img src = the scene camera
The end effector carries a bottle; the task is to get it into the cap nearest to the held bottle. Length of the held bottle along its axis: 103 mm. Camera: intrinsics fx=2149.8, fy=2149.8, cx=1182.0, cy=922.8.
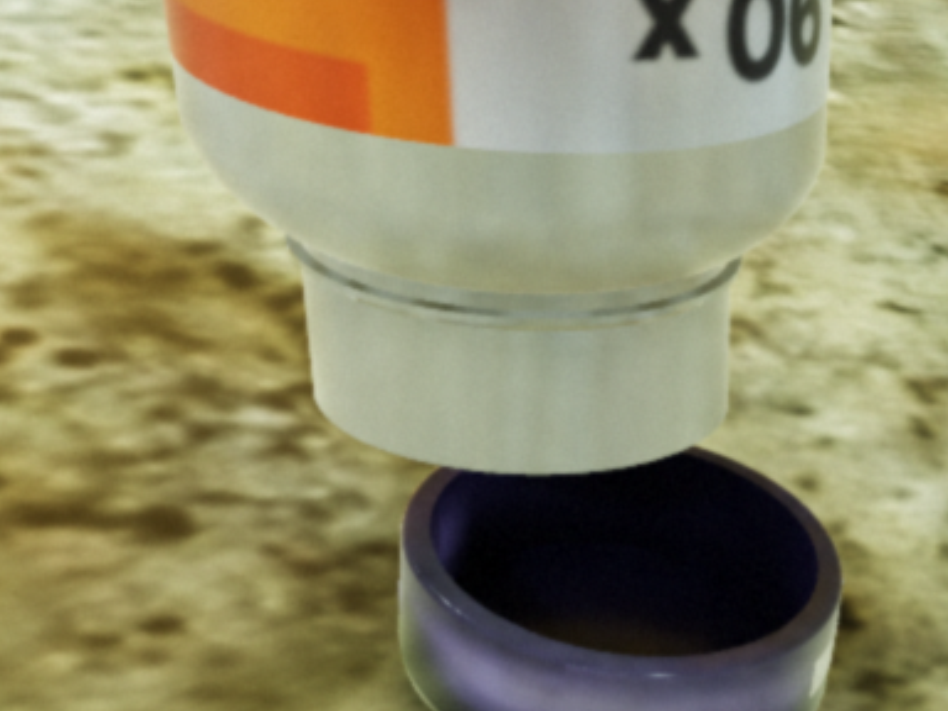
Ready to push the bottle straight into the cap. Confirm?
Not yet. Swing the bottle's tail end 6 degrees right and 8 degrees to the near side, pivoting on its leading end. Shift the bottle 0.0099 m right. Then guide it straight in.
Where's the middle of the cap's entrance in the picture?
(629, 542)
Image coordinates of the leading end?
(526, 391)
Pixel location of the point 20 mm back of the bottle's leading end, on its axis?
(516, 160)
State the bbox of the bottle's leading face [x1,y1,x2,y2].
[313, 319, 727, 474]
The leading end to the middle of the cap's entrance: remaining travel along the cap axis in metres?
0.0139 m
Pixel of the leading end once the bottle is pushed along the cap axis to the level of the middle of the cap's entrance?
(518, 525)
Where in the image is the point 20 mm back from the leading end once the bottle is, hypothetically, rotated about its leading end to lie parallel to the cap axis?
(539, 175)
